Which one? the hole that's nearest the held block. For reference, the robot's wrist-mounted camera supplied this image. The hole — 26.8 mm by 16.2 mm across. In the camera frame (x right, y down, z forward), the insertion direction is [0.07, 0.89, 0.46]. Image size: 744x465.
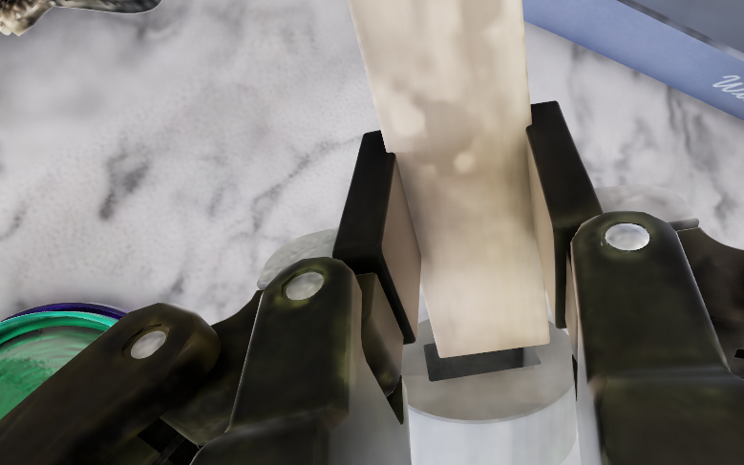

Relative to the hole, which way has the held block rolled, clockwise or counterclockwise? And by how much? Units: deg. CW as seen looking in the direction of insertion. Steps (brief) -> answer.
Across its leading end, its midline runs from [440, 339] to [545, 324]
Matched to the hole, that would run from [440, 344] to [543, 319]
So it's rolled about 10° clockwise
Final answer: clockwise, 10°
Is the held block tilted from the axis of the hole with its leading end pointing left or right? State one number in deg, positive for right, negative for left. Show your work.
Leading end at [492, 332]
50 mm back along its center line: [456, 115]
If it were straight, that would be at [480, 107]
The difference has a component of 24.9 px left
At about 5.42 px/mm, that's 24.9 / 5.42 = 4.6 mm
Its back end leans asin(4.6 / 50) = 5° that way, so its leading end points right
Final answer: +5
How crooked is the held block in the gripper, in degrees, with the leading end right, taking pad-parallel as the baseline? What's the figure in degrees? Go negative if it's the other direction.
0
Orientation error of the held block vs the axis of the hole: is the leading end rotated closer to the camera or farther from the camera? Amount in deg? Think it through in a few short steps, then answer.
If it were straight, the held block would be seen about 58° from end-on
It's seen about 52° from end-on
Its back end leans 58 - 52 = 6° closer to the camera, so its leading end points farther from the camera
Final answer: farther, 6°
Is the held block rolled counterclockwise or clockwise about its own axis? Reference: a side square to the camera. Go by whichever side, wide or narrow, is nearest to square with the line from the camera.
clockwise
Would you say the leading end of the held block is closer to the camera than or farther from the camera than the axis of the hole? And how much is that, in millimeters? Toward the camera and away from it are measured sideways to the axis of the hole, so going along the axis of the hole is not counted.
closer, 1.5 mm
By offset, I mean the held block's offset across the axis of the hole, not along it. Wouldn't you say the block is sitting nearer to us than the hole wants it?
Yes
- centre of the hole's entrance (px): [479, 353]
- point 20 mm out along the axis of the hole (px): [474, 281]
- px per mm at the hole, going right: 4.0
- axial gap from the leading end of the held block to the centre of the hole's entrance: 7.0 mm
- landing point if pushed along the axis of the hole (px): [493, 356]
